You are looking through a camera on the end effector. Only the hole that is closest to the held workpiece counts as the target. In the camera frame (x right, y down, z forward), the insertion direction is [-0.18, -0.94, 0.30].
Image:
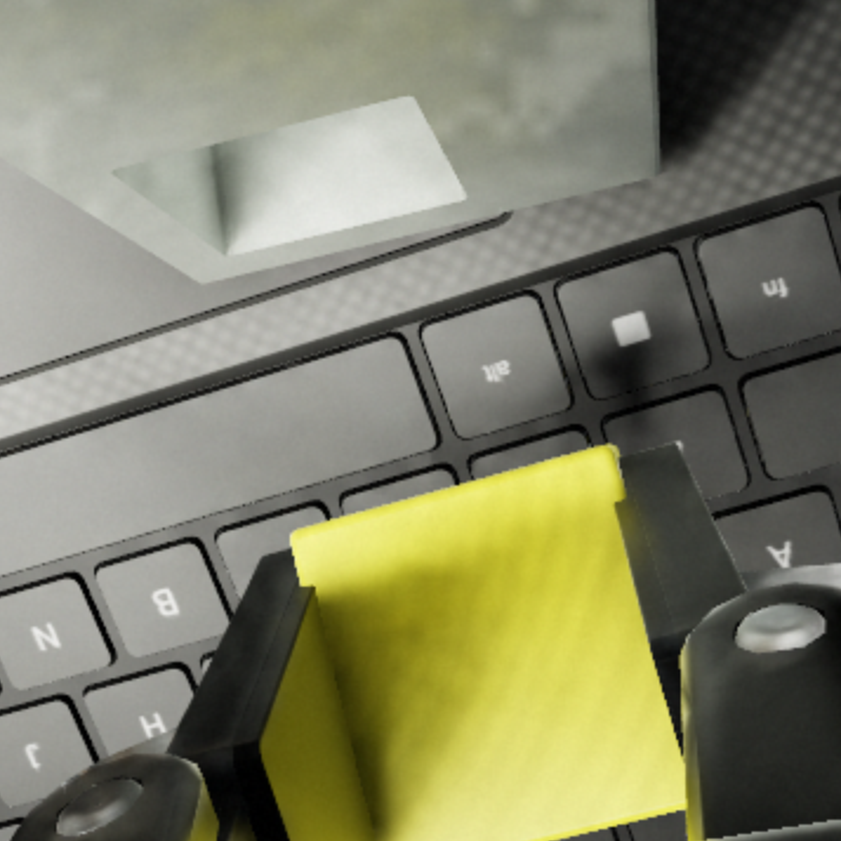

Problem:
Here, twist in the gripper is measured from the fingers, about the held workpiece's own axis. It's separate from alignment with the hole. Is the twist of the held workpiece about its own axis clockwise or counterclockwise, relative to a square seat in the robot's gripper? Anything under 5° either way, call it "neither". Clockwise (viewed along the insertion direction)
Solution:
neither
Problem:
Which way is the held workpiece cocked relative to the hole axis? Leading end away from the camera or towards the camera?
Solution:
Towards
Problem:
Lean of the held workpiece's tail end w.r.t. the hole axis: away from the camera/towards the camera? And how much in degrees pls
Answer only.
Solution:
6° away
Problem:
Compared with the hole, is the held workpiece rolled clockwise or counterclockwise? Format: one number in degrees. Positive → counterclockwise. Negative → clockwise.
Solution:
0
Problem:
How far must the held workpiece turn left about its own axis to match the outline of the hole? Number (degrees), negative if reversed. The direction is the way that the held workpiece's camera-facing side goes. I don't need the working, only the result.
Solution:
0
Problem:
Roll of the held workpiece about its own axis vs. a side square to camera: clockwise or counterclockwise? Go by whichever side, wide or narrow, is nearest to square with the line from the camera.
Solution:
Counterclockwise
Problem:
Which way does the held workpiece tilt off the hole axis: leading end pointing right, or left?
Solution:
Left
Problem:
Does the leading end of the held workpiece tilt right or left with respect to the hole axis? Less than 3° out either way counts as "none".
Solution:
Left
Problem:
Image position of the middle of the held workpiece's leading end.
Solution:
(469, 481)
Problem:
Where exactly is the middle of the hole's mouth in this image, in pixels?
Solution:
(306, 186)
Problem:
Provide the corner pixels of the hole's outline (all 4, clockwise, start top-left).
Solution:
(107, 171), (412, 94), (468, 199), (226, 257)
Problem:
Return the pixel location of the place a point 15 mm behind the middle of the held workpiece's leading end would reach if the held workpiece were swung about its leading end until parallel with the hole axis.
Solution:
(499, 641)
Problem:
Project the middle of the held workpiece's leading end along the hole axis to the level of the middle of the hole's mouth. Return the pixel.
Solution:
(410, 167)
